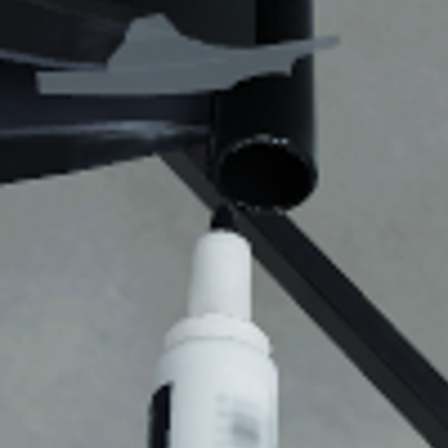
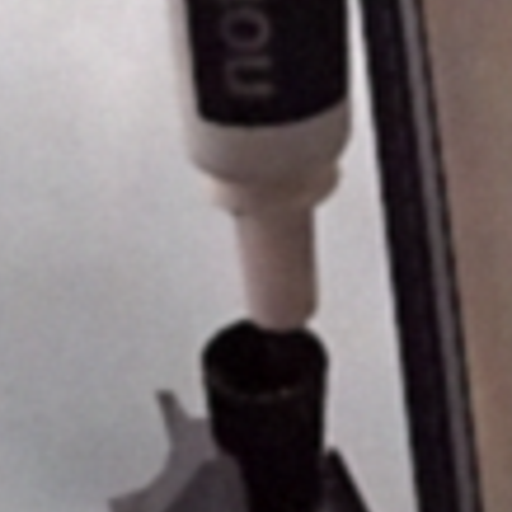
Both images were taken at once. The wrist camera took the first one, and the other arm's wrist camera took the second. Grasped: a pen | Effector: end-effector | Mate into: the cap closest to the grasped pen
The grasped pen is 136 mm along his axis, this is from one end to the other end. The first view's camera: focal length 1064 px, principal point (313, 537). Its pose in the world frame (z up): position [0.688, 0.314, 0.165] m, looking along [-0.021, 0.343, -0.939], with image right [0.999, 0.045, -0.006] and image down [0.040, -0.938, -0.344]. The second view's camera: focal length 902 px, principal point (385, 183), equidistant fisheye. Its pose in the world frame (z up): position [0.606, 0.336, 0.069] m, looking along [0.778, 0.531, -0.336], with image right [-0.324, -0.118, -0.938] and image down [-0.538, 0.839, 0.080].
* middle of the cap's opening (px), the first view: (263, 178)
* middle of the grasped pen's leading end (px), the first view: (224, 205)
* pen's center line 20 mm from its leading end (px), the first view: (218, 328)
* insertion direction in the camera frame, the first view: [0.01, -0.92, 0.40]
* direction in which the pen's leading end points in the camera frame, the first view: [0.00, -0.89, 0.45]
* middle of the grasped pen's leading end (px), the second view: (287, 363)
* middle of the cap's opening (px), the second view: (264, 356)
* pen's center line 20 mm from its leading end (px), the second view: (272, 203)
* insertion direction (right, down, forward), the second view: [-0.05, 0.85, 0.52]
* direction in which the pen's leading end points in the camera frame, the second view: [0.00, 0.85, 0.53]
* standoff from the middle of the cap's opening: 3.3 mm
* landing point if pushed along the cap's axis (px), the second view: (287, 385)
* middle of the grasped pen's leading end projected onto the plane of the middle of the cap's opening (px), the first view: (225, 185)
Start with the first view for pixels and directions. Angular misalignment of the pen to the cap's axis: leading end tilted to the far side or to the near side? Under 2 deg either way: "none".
far side
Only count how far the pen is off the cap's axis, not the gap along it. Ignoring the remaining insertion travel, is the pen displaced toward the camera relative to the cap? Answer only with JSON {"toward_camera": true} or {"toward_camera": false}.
{"toward_camera": false}
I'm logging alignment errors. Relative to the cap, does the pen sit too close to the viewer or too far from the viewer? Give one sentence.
It sits too far from the viewer.
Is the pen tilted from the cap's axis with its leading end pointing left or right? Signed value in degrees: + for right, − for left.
-1
